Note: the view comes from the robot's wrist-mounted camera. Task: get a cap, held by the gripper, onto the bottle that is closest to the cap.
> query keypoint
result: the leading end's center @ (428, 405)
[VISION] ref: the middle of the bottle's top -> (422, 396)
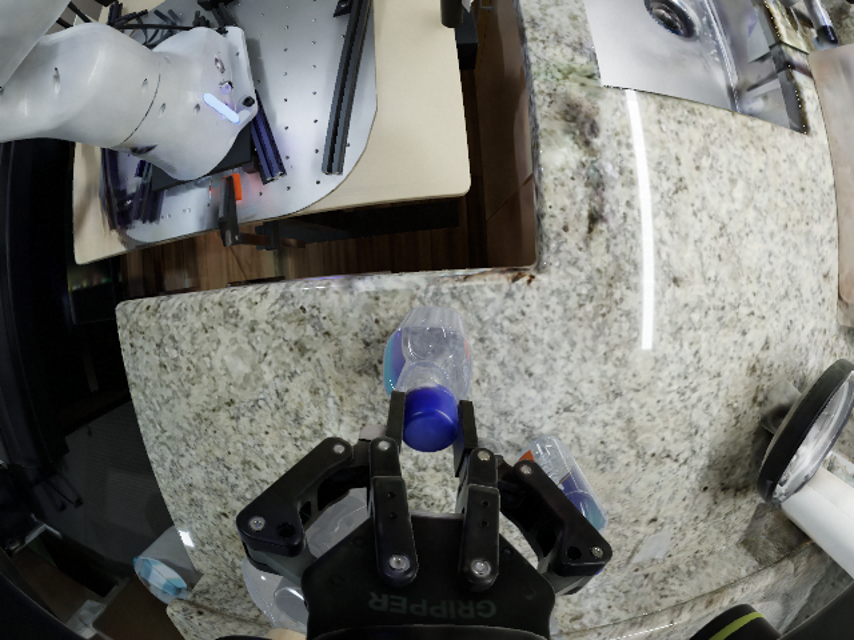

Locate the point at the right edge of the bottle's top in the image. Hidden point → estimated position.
(444, 399)
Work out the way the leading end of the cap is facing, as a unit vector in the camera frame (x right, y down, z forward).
[0.00, -0.42, 0.91]
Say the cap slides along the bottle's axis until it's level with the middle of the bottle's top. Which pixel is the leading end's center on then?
(429, 397)
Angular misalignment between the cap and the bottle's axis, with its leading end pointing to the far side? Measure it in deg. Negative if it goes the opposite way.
-15
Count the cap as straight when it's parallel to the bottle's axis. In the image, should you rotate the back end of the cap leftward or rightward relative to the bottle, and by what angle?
Leftward, 5°
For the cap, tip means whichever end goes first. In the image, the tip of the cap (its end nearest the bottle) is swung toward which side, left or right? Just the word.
left
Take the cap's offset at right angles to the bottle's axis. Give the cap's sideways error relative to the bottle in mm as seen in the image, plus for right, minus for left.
+4.5 mm
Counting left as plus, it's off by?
-4.5 mm
